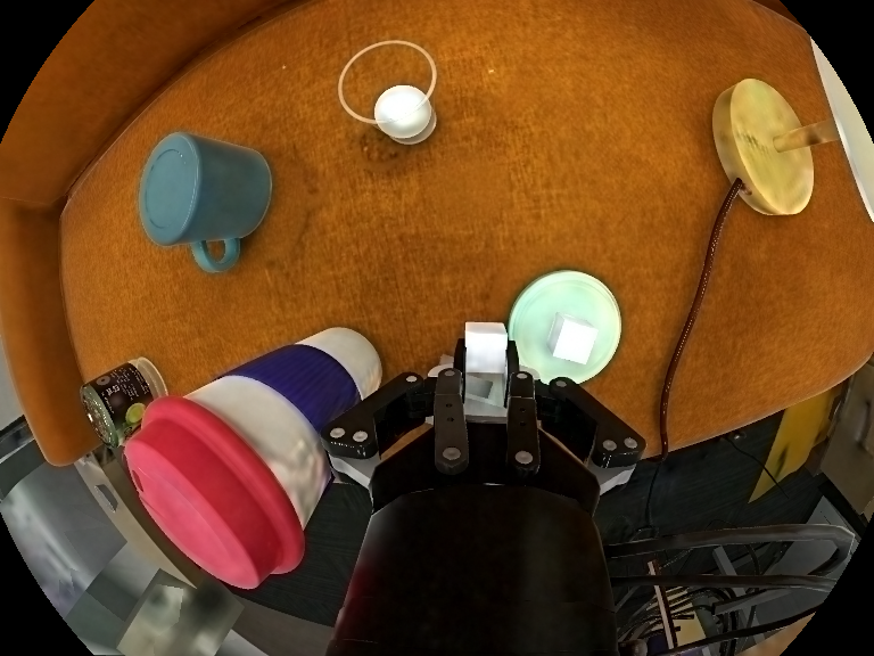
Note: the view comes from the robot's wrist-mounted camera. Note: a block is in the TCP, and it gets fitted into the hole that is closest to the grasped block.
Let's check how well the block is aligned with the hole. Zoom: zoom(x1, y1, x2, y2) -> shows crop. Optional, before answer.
zoom(430, 290, 550, 410)
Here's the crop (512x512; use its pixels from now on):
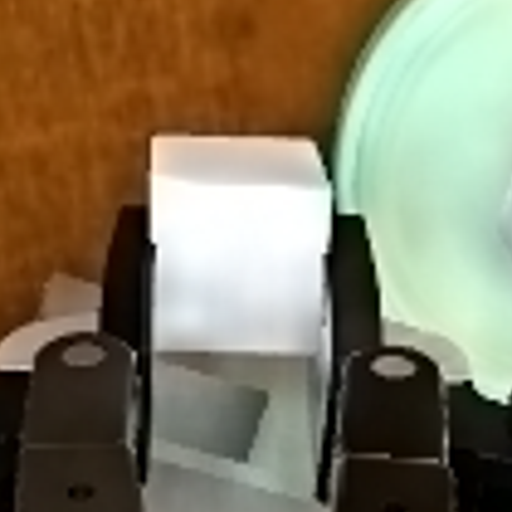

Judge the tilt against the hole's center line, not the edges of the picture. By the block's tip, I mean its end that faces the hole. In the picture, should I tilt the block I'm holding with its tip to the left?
Yes

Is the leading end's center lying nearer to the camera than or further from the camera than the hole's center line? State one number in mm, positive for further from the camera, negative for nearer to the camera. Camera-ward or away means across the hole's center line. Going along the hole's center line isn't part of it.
-0.3
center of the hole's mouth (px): (196, 409)
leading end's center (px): (228, 318)
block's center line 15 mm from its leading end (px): (234, 222)
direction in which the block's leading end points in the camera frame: [-0.01, 0.95, 0.30]
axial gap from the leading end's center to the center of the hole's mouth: 15.8 mm
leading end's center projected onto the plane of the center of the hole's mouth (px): (195, 409)
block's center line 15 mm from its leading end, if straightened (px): (261, 227)
